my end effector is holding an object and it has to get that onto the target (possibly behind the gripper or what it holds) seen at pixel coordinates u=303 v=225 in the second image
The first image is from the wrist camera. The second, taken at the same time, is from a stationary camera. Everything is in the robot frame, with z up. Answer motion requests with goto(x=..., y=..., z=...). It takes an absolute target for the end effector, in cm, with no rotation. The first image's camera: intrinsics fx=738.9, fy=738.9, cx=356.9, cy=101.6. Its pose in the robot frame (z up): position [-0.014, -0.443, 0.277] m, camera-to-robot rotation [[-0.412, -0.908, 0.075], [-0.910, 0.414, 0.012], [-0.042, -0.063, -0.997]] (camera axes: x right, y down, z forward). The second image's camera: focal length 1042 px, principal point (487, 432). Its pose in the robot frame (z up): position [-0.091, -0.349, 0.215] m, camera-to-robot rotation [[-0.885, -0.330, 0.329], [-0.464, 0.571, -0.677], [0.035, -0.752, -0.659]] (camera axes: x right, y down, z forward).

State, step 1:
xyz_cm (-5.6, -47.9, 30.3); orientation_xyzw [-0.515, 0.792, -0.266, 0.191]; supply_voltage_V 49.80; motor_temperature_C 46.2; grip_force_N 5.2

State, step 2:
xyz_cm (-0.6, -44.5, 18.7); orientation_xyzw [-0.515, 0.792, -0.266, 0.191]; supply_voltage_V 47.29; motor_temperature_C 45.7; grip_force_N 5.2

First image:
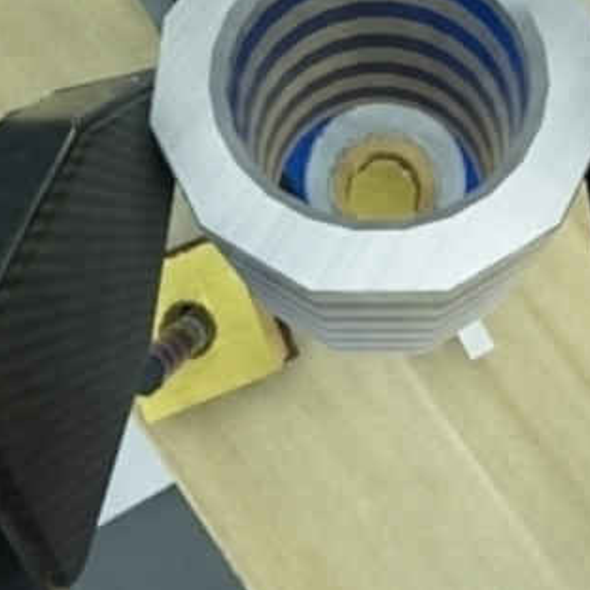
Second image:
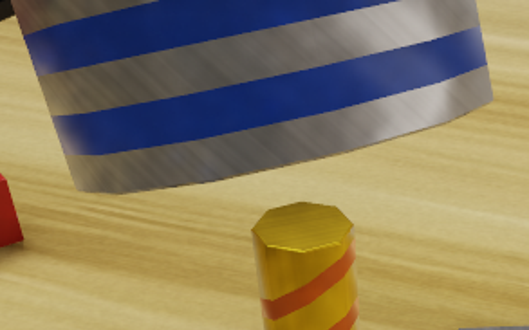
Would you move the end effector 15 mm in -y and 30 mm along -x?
goto(x=-3.6, y=-46.0, z=18.7)
